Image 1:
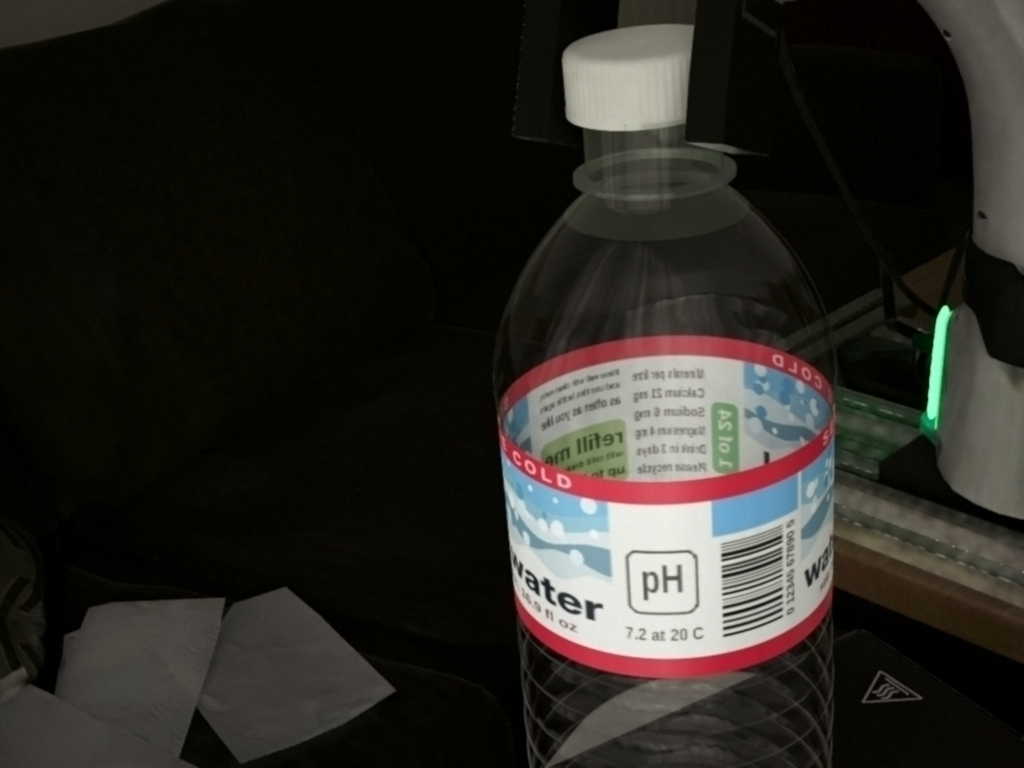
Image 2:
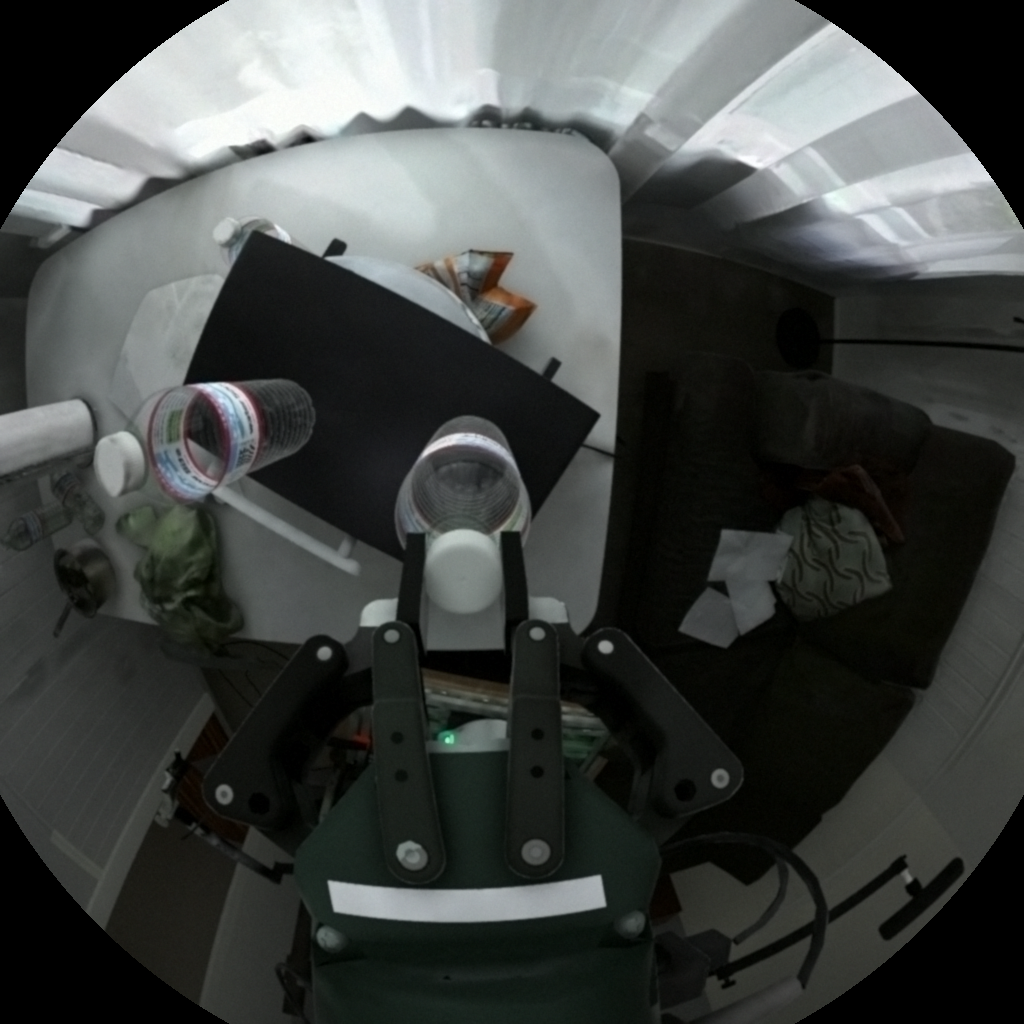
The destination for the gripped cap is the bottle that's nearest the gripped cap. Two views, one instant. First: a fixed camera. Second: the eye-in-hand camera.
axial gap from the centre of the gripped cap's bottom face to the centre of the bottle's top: 10.3 mm
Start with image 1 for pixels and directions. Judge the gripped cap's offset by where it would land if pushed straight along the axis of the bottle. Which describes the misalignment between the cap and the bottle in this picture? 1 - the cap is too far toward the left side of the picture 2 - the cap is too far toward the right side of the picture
1
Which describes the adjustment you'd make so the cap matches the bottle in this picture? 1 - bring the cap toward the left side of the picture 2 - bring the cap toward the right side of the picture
2
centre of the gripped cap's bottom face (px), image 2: (463, 566)
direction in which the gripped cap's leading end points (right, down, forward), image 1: [0.12, 0.89, 0.44]
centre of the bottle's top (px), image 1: (654, 168)
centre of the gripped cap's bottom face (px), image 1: (645, 106)
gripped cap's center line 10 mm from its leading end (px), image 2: (463, 579)
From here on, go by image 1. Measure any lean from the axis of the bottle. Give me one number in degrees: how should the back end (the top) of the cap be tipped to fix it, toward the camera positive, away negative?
-2°
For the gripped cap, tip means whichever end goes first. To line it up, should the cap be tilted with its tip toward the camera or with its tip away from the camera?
Tilt it 2° with its tip toward the camera.
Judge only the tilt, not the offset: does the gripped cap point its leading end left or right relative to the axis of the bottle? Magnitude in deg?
1° right
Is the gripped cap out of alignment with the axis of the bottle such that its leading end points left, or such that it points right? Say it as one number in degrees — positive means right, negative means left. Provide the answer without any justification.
1
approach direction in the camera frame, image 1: [0.09, 0.90, 0.42]
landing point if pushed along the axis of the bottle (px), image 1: (648, 164)
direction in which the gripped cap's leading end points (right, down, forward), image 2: [-0.10, -0.30, 0.95]
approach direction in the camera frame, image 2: [-0.09, -0.33, 0.94]
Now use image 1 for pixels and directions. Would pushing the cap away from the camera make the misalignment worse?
Yes
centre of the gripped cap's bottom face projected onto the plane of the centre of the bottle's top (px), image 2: (464, 553)
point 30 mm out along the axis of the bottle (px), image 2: (456, 590)
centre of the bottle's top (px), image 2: (459, 549)
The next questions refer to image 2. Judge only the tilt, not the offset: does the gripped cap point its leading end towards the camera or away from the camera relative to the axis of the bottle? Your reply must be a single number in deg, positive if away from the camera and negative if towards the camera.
2
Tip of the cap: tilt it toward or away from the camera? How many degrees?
Toward, 2°
